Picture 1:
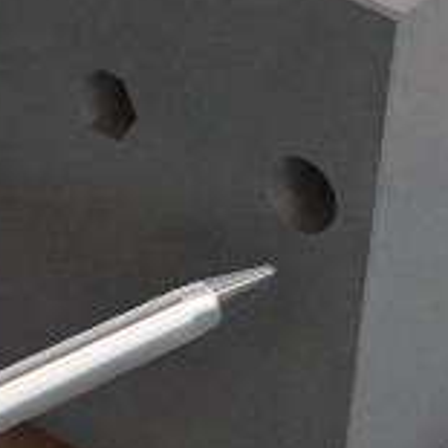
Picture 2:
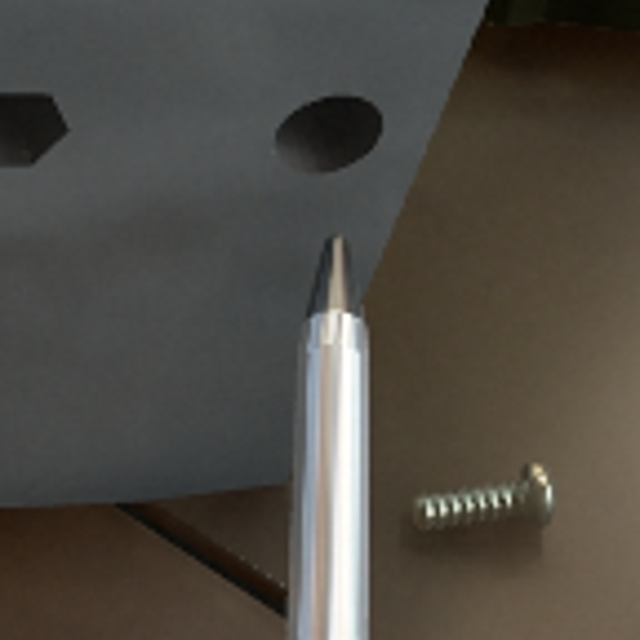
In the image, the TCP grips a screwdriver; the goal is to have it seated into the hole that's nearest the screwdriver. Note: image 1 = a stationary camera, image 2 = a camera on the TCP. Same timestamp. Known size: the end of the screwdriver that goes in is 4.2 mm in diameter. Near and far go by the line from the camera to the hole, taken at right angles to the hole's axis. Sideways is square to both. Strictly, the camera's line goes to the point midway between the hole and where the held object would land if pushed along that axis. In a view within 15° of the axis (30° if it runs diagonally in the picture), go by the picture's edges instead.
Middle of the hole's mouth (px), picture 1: (300, 194)
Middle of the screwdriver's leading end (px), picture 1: (273, 271)
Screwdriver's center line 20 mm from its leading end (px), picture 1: (69, 368)
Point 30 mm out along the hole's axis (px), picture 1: (62, 365)
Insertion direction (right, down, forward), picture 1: [0.48, -0.44, 0.76]
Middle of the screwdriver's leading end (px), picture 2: (336, 241)
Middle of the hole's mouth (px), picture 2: (328, 135)
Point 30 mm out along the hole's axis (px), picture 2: (473, 556)
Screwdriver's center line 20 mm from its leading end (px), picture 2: (331, 525)
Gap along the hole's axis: 4.2 mm
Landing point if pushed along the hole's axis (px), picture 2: (319, 190)
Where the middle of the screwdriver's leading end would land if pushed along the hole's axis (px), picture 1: (303, 249)
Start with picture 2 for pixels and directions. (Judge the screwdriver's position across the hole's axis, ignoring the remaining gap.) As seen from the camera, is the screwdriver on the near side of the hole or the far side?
far
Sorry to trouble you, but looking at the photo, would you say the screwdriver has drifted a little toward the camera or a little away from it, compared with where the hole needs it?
away
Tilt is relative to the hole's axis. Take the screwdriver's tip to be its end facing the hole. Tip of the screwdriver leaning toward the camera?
No
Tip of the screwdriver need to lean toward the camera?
Yes
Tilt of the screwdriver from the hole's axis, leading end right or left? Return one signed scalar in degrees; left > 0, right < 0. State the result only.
-15
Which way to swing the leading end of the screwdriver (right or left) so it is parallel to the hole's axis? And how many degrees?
Left, 15°
